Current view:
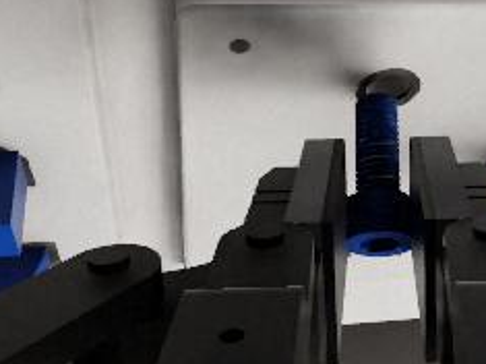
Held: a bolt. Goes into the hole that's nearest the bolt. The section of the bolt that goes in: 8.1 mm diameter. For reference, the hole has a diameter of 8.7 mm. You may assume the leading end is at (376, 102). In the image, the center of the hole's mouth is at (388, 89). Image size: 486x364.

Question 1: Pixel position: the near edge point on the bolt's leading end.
(373, 91)
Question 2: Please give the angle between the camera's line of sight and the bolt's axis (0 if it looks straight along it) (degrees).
60
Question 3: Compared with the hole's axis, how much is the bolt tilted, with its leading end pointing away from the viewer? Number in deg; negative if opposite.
-5
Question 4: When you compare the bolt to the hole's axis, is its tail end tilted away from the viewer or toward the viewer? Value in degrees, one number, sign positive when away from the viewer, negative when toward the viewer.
5
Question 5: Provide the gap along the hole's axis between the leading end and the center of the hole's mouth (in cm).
0.4
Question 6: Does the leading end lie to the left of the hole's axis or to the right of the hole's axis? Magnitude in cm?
0.3 cm left
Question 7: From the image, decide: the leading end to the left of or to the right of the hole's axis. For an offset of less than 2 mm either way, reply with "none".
left
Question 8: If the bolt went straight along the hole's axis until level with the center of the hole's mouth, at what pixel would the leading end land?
(373, 86)
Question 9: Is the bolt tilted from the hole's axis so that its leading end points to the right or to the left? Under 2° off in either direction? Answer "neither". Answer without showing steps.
right
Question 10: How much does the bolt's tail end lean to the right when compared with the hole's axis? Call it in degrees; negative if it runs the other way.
-8
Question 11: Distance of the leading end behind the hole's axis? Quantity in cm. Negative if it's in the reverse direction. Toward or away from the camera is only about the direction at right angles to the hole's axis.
-0.2
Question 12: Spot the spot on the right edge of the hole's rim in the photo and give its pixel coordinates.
(411, 85)
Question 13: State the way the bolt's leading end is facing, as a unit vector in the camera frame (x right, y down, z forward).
[-0.02, -0.86, 0.51]
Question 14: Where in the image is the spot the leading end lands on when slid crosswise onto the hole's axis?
(391, 105)
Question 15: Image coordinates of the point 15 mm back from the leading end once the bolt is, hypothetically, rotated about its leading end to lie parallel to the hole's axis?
(388, 169)
